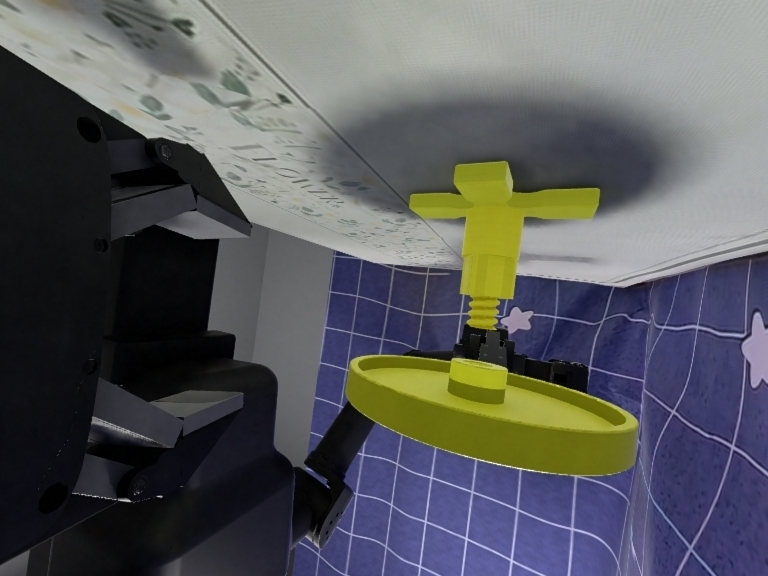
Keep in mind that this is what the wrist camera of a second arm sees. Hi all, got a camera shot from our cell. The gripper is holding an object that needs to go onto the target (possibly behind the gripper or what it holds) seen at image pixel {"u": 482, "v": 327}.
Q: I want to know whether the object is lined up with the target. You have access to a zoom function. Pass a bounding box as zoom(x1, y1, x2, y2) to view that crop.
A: zoom(410, 290, 560, 440)
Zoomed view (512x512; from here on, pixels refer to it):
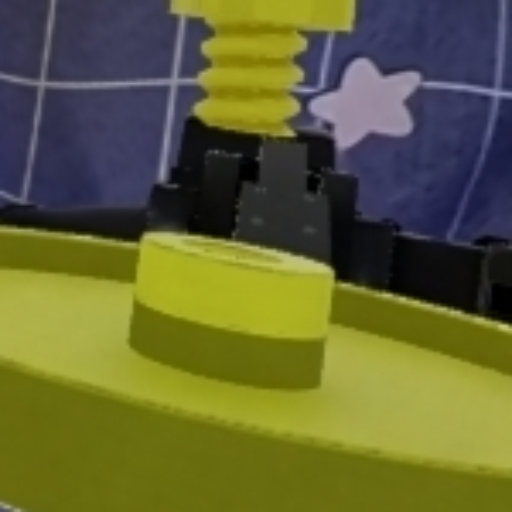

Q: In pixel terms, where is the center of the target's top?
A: [247, 128]

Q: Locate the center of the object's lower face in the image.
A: [236, 251]

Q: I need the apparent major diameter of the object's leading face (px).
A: 195 px

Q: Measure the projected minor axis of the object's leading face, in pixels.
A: 20 px

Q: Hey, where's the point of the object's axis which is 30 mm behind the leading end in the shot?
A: [218, 388]

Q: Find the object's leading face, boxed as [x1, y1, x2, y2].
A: [142, 232, 334, 273]

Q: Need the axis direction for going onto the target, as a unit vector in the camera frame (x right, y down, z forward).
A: [0.12, -0.99, 0.02]

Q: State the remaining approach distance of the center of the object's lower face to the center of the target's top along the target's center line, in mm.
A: 27 mm

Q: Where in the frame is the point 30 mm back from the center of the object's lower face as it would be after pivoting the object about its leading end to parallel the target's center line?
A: [220, 386]

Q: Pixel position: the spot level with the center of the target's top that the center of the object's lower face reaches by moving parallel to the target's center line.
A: [250, 128]

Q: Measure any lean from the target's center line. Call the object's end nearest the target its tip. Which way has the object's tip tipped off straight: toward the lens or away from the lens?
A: Away from the lens, by 3°.

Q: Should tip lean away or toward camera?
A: toward
